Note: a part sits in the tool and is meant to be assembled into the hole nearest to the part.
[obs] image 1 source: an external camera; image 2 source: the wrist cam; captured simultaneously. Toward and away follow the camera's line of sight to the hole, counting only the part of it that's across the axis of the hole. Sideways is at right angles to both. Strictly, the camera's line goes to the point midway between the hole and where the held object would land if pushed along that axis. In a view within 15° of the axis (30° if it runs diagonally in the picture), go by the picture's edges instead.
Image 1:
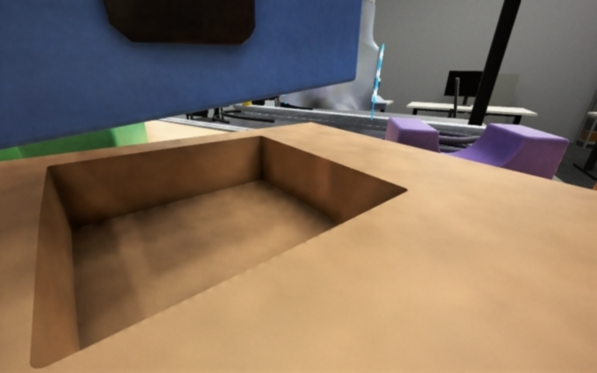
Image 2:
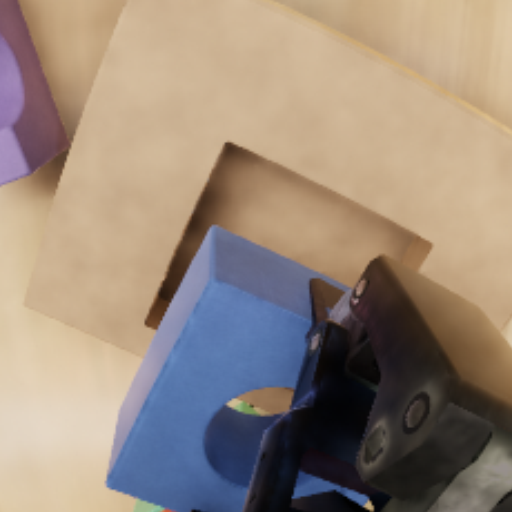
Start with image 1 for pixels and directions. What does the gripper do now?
Swing the part's rear end 6° to the right and 6° further from the camera, pivoting on its leading end. Twist it 3° anticlockwise, as seen from its rear end. Move the part 10.2 mm to the right and 15.1 mm nearer to the camera. Then push it straight in.
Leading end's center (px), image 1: [169, 82]
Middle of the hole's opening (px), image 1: [219, 177]
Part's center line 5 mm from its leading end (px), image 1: [164, 62]
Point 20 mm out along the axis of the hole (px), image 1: [212, 106]
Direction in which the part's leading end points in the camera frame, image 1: [0.03, 0.85, 0.53]
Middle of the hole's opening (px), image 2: [281, 285]
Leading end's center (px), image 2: [266, 368]
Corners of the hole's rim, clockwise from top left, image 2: [225, 138], [436, 244], [327, 407], [142, 326]
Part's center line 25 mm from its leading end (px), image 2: [272, 414]
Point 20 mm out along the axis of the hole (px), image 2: [278, 313]
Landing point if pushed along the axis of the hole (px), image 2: [272, 330]
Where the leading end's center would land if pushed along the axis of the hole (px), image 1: [182, 163]
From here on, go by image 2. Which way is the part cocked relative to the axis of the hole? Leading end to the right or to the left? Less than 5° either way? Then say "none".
Left
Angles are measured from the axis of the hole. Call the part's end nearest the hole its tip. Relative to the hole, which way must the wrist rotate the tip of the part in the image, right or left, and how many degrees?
Right, 8 degrees
